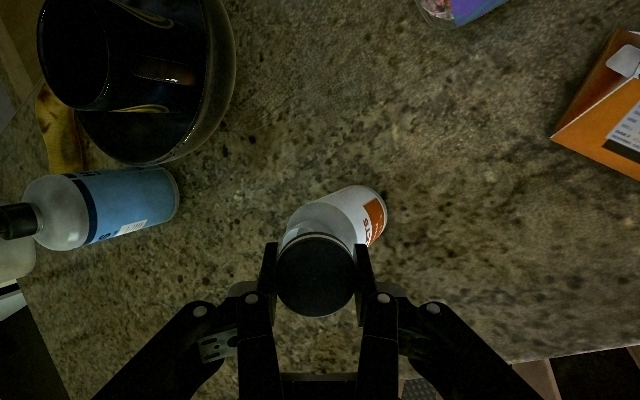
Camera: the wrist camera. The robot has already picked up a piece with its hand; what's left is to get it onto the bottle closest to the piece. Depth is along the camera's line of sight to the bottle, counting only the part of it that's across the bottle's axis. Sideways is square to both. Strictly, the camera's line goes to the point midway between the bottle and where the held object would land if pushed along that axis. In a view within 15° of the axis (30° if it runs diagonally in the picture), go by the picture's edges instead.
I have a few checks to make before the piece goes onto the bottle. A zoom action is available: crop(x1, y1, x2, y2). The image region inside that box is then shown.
crop(240, 140, 430, 330)
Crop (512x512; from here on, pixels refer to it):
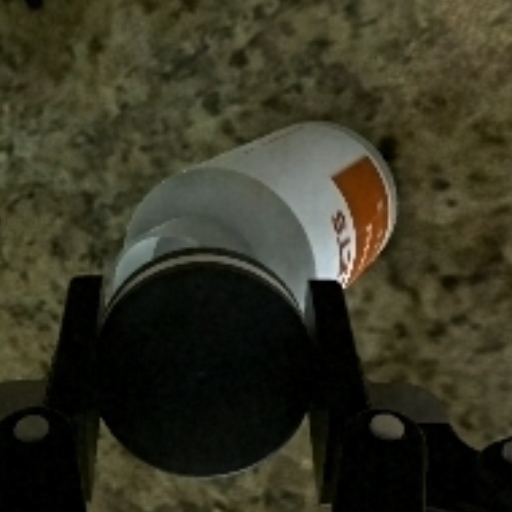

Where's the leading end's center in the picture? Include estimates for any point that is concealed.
[203, 346]

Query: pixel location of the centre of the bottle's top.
[170, 301]

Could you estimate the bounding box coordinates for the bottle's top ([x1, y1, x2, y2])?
[109, 231, 235, 368]

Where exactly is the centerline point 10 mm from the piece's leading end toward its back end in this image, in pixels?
[203, 368]

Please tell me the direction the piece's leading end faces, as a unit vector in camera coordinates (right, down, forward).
[-0.02, -0.19, 0.98]

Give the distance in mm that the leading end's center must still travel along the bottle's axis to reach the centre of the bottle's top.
20 mm

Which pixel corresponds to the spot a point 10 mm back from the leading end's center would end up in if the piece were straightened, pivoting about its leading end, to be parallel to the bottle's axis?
[179, 366]

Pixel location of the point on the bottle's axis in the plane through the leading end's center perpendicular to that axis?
[122, 333]

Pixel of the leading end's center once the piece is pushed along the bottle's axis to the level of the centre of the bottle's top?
[245, 311]

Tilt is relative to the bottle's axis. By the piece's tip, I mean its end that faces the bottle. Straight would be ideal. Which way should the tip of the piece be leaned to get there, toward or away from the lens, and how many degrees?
Toward the lens, 21.1°

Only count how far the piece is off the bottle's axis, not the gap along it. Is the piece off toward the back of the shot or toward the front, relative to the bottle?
Toward the front

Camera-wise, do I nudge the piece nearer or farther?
farther

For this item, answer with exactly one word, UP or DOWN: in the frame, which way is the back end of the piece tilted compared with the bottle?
DOWN
